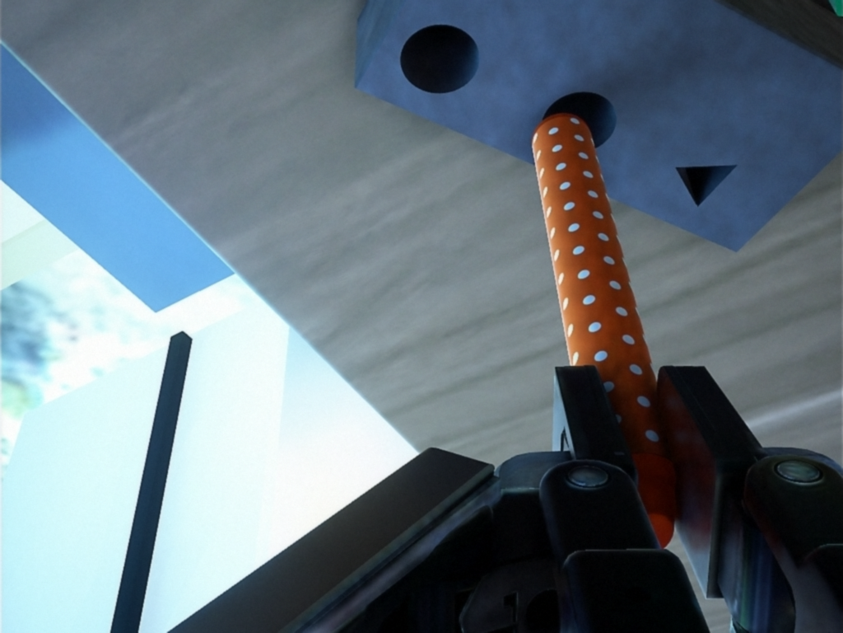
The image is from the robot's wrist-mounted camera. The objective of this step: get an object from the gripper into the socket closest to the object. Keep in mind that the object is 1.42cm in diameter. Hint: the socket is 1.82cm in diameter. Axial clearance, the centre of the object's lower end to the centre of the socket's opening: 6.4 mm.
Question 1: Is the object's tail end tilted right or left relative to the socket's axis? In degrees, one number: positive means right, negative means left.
1

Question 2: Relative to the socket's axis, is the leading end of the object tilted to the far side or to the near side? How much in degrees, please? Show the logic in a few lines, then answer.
Leading end at (560, 137)
50 mm back along its center line: (588, 265)
If it were straight, that would be at (588, 286)
The difference has a component of 19.3 px to the near side
At about 3.43 px/mm, that's 19.3 / 3.43 = 5.6 mm
Its tail end leans asin(5.6 / 50) = 6° that way, so its leading end points to the far side
Answer: far side, 6 deg

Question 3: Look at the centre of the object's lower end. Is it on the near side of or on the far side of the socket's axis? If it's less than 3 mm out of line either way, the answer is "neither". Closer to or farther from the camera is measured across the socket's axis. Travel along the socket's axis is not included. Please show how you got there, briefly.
Leading end at (560, 137), socket at (578, 123)
Gap along the axis ≈ 6.4 mm
Pushed straight in, it lands at (557, 121)
Its miss has a component of 6.2 px to the near side
Scale that way ≈ 3.31 px/mm
Offset = 6.2 / 3.31 = 1.9 mm
Answer: neither
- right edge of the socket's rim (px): (616, 115)
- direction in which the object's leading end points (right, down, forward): [-0.01, -0.65, 0.76]
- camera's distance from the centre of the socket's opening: 25.5 cm
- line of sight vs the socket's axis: 37 deg
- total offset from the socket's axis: 5.2 mm
